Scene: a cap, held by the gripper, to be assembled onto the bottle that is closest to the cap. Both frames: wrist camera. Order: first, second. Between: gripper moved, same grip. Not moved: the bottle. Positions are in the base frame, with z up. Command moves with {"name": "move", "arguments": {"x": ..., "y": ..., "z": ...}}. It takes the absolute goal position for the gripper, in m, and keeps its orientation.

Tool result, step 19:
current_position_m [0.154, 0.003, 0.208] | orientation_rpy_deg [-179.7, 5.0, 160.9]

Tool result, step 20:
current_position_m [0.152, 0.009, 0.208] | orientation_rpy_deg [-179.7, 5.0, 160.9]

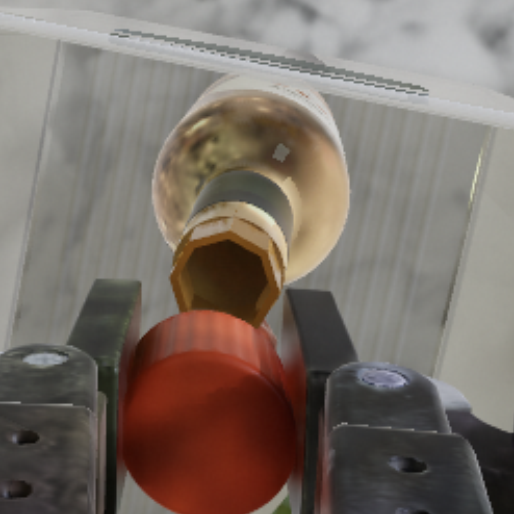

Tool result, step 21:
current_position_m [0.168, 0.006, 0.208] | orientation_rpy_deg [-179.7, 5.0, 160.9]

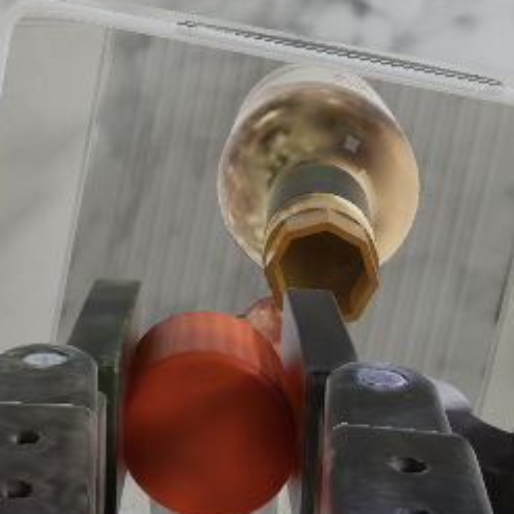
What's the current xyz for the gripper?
[0.168, 0.006, 0.208]

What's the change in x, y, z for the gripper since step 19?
[0.014, 0.003, 0.000]
